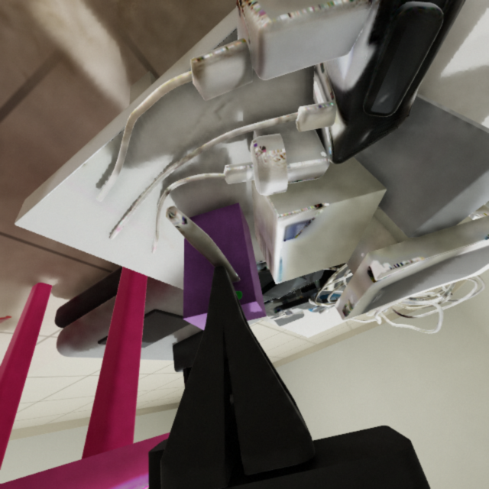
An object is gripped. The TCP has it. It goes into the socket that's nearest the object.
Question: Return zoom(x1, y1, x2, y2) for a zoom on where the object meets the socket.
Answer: zoom(190, 240, 290, 340)
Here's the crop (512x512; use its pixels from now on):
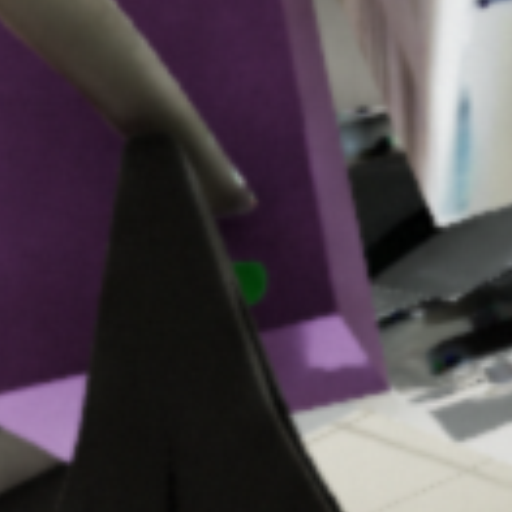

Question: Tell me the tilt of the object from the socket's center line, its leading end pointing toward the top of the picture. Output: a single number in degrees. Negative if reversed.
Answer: 4

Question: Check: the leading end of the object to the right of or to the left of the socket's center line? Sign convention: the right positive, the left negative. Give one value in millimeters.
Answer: 0.5

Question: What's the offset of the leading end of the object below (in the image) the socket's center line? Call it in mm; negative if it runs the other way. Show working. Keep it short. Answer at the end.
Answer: Leading end at (227, 209), socket at (222, 287)
Gap along the axis ≈ 0.2 mm
Pushed straight in, it lands at (228, 210)
Its miss has a component of 77.0 px toward the top of the picture
Scale that way ≈ 7.7 px/mm
Offset = 77.0 / 7.7 = 10.0 mm
=> -10.0
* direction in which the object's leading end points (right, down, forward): [0.26, 0.47, 0.85]
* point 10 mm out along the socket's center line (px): (196, 257)
